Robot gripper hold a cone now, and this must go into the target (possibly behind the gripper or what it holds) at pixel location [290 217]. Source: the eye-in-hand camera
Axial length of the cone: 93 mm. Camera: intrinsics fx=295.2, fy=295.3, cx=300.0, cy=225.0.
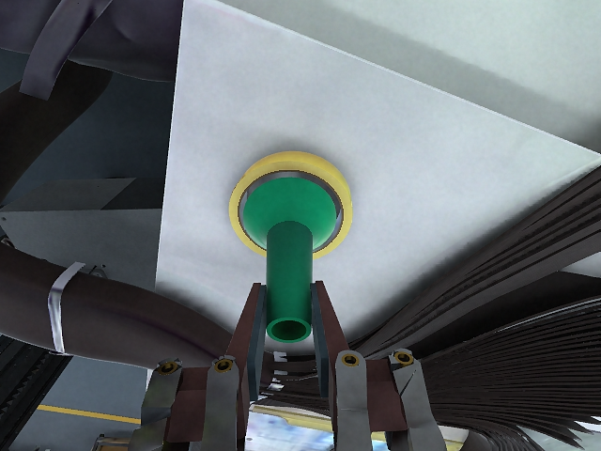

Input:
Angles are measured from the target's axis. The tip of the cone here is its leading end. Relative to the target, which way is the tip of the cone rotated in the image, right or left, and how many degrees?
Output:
Left, 2 degrees

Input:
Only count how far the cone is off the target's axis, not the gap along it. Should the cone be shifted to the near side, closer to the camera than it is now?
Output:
No

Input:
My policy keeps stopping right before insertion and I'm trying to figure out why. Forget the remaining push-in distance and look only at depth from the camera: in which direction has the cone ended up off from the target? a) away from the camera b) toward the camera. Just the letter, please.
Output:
b

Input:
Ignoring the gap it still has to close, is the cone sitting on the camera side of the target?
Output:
Yes

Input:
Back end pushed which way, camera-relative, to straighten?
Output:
Toward the camera.
